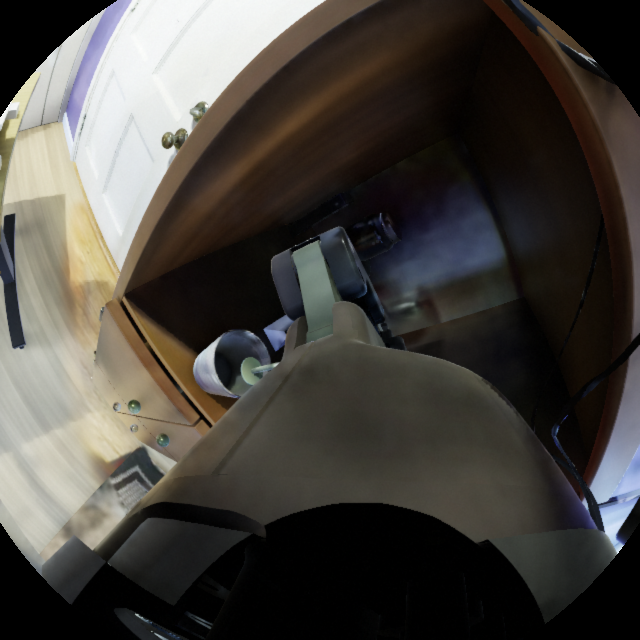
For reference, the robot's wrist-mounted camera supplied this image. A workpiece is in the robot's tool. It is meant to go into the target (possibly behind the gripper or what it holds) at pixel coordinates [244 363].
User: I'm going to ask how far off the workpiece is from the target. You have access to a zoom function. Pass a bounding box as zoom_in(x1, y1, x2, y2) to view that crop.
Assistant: zoom_in(190, 310, 330, 450)
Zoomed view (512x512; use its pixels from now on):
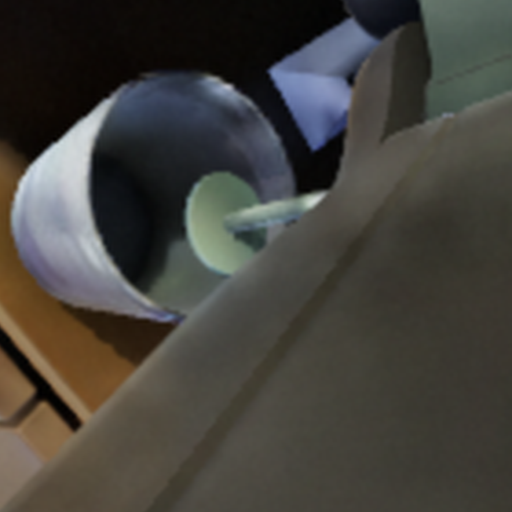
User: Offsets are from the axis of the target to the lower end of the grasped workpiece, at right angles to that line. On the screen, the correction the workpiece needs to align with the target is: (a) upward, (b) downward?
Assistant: (a) upward
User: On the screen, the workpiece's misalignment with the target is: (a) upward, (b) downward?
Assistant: (b) downward
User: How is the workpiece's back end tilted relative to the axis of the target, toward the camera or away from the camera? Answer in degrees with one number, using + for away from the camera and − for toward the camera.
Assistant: 6
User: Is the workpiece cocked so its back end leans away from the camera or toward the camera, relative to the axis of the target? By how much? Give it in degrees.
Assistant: Away, 6°
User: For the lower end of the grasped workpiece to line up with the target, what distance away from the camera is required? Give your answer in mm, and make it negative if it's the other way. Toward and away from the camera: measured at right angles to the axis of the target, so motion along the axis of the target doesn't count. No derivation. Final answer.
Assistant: 1.6
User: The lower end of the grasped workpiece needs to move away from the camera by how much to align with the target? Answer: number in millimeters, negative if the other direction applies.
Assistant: 1.6
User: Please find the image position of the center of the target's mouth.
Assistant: (198, 193)
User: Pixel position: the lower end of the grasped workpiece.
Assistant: (224, 224)
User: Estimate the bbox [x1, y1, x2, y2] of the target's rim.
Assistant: [90, 74, 293, 316]
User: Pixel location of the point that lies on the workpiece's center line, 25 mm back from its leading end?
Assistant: (294, 208)
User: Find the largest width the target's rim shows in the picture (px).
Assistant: 246 px
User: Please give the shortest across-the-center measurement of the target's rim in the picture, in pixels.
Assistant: 198 px
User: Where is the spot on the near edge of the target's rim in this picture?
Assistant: (94, 219)
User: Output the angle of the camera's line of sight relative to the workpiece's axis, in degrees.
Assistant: 42°
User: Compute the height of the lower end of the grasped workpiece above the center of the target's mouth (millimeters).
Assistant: 9.8 mm
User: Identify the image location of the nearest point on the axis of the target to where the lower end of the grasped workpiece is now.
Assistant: (219, 187)
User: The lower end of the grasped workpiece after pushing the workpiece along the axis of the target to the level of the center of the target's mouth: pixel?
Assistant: (203, 229)
